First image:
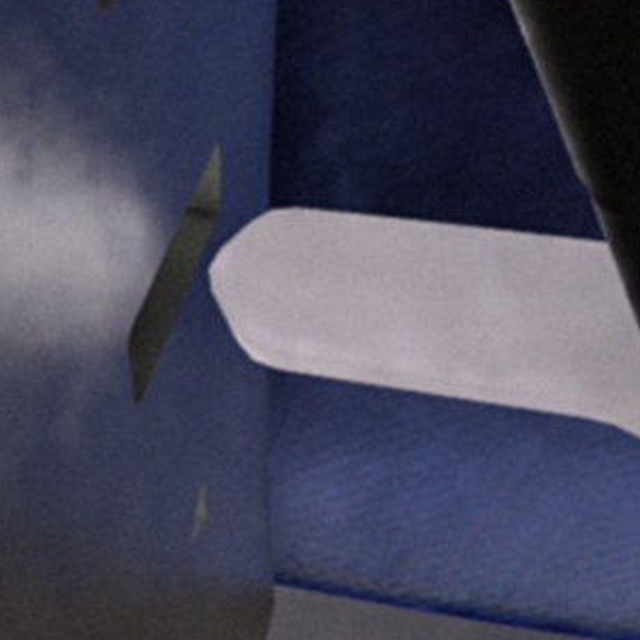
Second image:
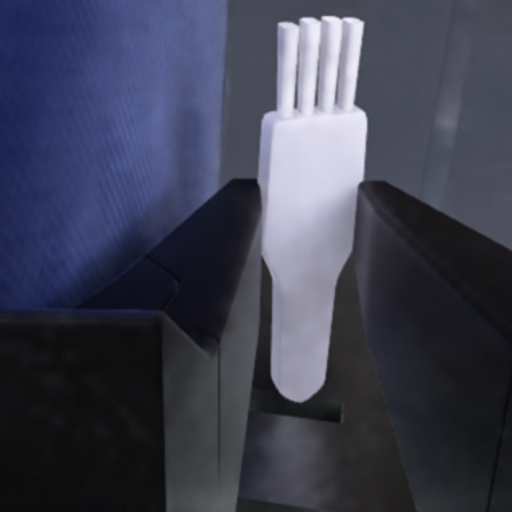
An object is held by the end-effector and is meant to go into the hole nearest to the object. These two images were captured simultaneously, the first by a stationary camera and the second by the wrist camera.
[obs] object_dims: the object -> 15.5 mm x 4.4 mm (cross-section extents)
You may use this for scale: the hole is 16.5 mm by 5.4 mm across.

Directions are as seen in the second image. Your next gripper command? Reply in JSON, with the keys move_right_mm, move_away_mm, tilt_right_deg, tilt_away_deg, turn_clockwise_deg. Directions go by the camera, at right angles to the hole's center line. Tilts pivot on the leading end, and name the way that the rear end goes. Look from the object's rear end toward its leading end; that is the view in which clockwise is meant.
{"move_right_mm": -0.5, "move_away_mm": 0.1, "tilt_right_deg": 1, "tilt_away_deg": 2, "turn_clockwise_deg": 27}

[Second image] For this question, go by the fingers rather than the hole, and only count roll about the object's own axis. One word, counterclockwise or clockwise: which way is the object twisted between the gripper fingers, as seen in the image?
counterclockwise

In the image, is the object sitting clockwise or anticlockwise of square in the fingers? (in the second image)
anticlockwise
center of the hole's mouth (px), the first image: [178, 267]
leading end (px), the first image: [214, 279]
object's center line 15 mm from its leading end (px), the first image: [487, 315]
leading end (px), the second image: [296, 394]
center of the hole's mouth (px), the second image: [292, 405]
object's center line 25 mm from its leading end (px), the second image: [305, 263]
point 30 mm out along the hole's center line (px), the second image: [305, 243]
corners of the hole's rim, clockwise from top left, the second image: [244, 387], [343, 400], [343, 423], [240, 409]
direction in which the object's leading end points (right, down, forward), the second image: [-0.01, 0.93, 0.38]
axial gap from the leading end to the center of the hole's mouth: 2.2 mm
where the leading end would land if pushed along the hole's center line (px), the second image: [295, 405]
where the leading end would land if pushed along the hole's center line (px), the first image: [175, 272]

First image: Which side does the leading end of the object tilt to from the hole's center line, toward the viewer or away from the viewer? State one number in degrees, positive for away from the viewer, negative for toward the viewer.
1
